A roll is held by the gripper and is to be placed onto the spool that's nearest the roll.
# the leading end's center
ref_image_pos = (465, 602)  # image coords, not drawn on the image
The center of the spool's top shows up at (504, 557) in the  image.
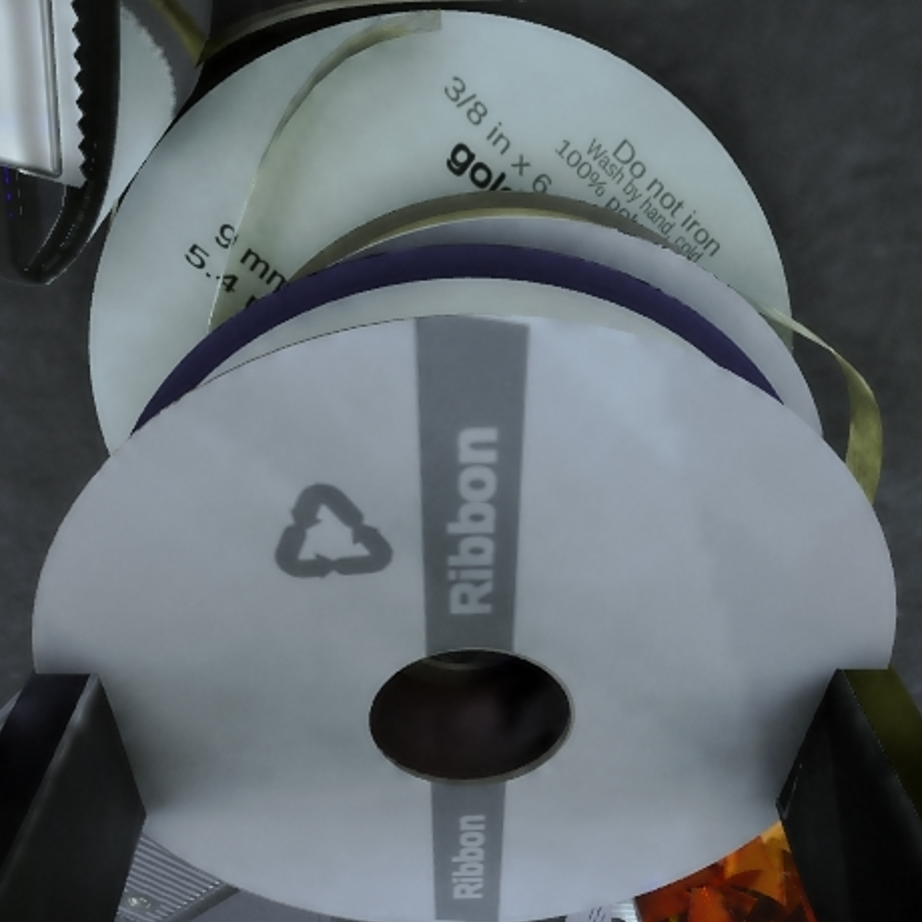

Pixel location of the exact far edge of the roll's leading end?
(480, 804)
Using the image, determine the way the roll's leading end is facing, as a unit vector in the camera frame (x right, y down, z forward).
[-0.04, -0.61, 0.79]
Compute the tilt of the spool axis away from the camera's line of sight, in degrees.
35.9°
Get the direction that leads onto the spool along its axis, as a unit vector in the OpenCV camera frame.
[-0.01, -0.60, 0.80]
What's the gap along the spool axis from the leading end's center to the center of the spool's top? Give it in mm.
8.9 mm
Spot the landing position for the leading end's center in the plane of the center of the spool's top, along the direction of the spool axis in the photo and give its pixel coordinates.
(465, 559)
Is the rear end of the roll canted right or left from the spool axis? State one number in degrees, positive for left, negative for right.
-1.4
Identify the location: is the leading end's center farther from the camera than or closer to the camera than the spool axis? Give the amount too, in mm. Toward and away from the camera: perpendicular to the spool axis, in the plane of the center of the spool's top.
Farther, 0.1 mm
